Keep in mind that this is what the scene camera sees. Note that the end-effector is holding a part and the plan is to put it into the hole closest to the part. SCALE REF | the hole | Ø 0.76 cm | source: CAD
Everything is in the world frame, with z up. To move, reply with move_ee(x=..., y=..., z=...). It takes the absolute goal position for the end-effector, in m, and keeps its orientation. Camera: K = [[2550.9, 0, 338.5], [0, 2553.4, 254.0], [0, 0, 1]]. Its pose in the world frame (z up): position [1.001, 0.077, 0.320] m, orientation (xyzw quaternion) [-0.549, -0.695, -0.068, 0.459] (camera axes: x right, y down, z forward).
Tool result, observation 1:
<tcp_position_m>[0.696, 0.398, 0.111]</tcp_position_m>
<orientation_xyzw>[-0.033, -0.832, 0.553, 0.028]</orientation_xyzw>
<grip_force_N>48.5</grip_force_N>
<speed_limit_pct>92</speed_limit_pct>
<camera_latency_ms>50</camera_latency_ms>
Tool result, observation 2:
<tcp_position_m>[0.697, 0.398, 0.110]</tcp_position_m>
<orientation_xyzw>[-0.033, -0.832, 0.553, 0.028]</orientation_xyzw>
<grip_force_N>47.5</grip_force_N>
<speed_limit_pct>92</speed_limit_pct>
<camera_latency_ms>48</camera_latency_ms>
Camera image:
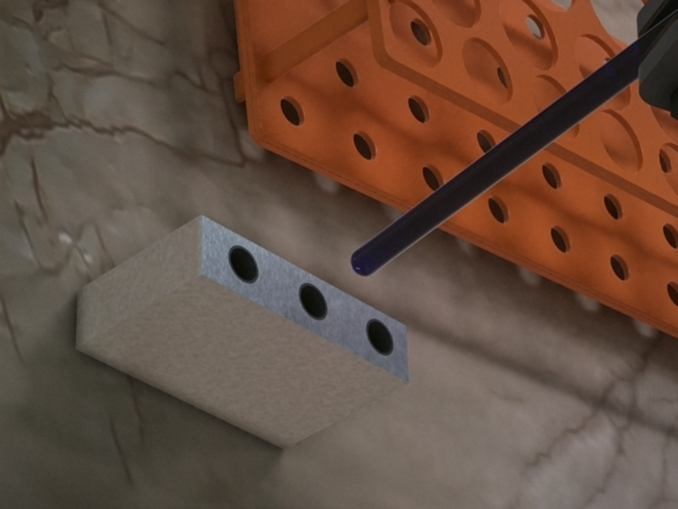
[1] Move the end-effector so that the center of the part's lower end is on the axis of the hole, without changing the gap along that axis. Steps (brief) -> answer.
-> Now at [0.697, 0.398, 0.110]
Move by [0.002, 0.000, 0.000]
x: 0.697 + 0.002 = 0.699
y: 0.398 + 0.000 = 0.398
z: 0.110 + 0.000 = 0.110
Answer: move_ee(x=0.699, y=0.398, z=0.110)
